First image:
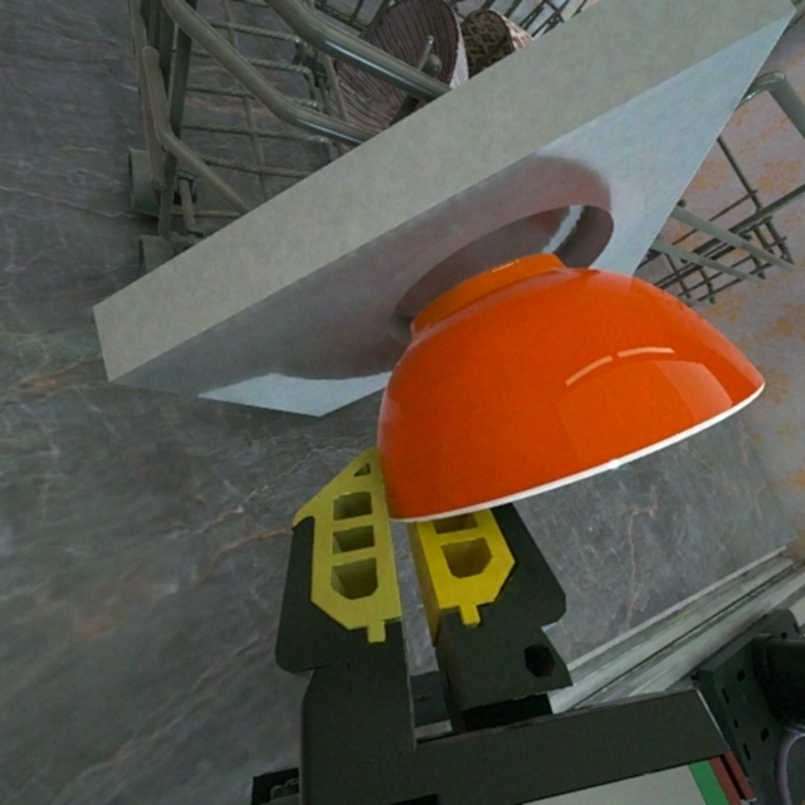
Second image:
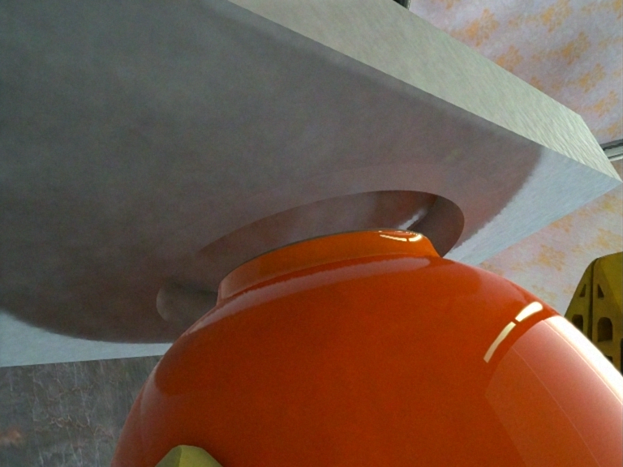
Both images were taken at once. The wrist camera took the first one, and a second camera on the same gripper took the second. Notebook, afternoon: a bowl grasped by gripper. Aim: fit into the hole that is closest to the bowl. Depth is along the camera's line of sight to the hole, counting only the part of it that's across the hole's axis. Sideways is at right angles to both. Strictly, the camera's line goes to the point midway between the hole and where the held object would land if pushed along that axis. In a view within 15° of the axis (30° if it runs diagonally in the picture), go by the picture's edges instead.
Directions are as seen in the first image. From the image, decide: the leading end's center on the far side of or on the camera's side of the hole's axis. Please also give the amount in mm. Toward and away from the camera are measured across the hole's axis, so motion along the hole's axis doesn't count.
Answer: 10.5 mm to the camera's side

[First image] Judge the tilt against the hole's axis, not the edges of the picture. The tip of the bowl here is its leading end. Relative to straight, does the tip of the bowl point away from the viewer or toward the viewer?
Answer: toward

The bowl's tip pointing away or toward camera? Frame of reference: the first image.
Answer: toward
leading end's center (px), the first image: (480, 296)
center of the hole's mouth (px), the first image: (496, 291)
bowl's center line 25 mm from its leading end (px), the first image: (509, 361)
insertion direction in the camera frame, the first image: [-0.35, -0.92, 0.21]
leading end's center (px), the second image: (325, 269)
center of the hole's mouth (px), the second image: (315, 277)
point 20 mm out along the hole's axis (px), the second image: (337, 346)
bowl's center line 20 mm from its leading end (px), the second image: (342, 348)
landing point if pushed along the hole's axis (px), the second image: (321, 259)
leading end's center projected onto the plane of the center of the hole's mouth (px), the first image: (477, 289)

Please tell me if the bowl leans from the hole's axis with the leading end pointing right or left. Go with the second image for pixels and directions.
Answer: right

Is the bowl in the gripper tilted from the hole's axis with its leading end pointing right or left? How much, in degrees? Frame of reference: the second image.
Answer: 5° right

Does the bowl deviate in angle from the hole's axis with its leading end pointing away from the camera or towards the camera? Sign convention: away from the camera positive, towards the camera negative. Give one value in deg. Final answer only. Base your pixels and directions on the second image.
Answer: -4
